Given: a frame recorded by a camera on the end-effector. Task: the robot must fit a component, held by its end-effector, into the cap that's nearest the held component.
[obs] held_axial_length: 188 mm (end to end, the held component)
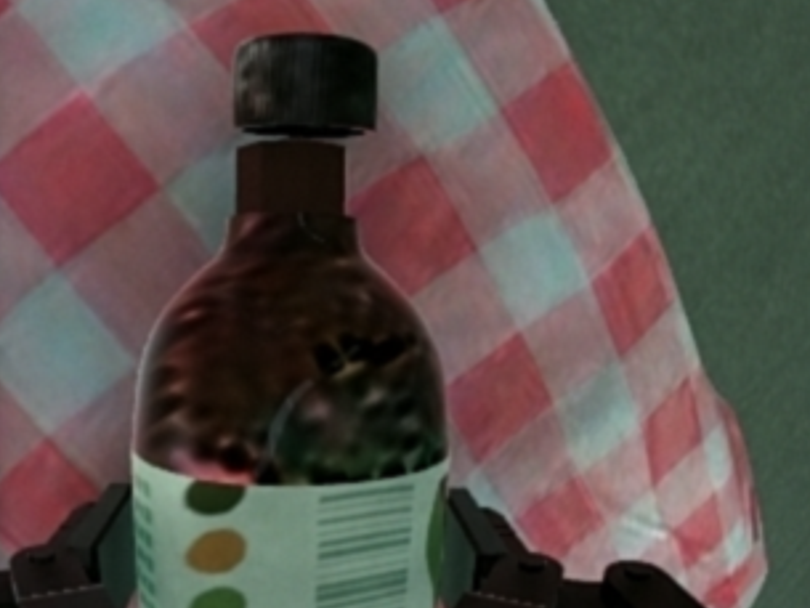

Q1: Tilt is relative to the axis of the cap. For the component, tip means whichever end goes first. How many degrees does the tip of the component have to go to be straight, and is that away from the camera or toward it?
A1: 7.7°, toward the camera

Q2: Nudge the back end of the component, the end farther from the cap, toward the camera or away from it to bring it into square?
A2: Away from it

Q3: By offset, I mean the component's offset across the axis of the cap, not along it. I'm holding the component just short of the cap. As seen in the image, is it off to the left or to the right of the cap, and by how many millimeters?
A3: To the left, 2.2 mm
